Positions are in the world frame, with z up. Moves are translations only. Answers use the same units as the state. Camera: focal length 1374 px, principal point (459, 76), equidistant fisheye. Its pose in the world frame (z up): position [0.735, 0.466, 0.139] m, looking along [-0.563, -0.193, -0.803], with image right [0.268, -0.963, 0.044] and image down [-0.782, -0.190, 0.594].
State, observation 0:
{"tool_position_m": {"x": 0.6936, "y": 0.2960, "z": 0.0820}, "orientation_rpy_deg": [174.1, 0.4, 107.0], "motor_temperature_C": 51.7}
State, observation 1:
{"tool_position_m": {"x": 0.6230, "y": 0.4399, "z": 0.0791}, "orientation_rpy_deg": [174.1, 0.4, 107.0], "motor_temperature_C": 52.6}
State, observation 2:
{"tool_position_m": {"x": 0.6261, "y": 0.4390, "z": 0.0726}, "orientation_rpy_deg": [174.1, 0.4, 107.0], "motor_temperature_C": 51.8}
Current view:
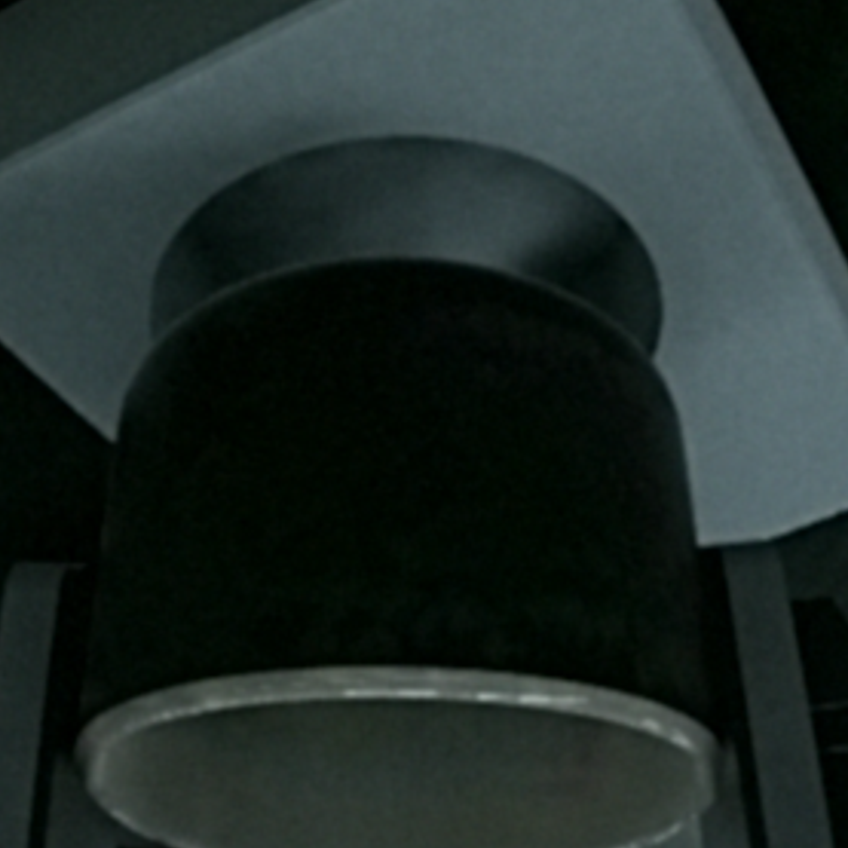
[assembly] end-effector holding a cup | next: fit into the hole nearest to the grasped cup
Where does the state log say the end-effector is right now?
{"x": 0.6261, "y": 0.4390, "z": 0.0726}
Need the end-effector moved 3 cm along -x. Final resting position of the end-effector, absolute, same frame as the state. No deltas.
{"x": 0.5961, "y": 0.4390, "z": 0.0726}
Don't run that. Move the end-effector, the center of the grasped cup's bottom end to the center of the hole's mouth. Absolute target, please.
{"x": 0.6235, "y": 0.4375, "z": 0.0604}
